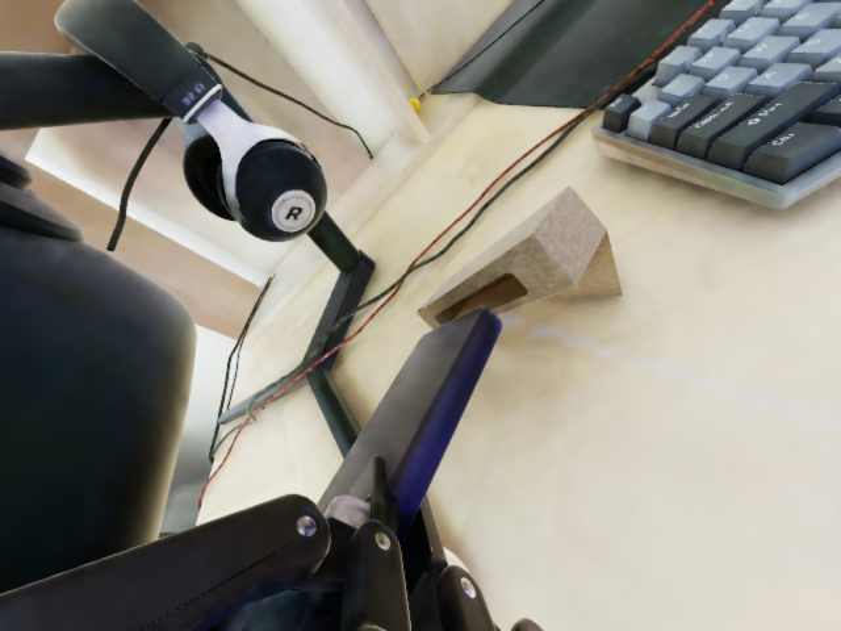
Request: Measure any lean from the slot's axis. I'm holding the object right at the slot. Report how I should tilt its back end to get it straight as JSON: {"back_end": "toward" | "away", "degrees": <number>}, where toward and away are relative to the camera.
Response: {"back_end": "toward", "degrees": 3}
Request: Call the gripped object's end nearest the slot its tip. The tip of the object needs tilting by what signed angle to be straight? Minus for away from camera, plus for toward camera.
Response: -3°
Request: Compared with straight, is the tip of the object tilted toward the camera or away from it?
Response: The tip is tilted 3° toward the camera.
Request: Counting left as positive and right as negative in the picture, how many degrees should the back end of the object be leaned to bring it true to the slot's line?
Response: 8°
